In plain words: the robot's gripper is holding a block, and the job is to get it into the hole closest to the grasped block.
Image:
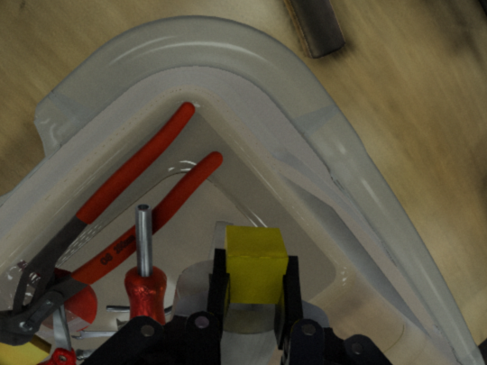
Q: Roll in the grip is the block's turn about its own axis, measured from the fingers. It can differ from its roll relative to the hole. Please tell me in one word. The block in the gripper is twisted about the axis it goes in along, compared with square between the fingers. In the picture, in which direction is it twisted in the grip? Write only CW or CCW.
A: CCW
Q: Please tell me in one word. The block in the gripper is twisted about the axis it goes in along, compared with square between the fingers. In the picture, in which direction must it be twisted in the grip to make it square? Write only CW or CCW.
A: CW
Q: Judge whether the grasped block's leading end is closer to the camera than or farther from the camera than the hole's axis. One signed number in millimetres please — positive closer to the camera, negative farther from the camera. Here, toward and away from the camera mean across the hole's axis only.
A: 9
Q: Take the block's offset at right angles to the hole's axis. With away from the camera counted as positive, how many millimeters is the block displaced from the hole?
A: -9 mm
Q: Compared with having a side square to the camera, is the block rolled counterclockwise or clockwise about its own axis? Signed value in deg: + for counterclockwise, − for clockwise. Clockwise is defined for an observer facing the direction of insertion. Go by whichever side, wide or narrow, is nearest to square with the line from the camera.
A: 9.9
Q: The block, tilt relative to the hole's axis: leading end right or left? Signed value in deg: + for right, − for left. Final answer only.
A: 6.9
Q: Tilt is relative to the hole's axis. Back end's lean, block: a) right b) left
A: b
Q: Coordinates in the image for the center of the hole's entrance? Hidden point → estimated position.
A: (235, 292)
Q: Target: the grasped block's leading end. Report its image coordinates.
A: (249, 286)
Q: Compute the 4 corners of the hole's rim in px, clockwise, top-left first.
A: (208, 273), (256, 279), (263, 312), (210, 306)
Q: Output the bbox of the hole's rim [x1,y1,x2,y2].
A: [208, 273, 263, 312]
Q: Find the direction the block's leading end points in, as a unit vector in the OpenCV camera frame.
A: [-0.09, 0.94, 0.33]
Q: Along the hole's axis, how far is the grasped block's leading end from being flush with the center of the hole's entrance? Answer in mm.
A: 13 mm
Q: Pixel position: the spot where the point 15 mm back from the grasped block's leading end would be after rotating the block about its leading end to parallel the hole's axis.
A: (257, 260)
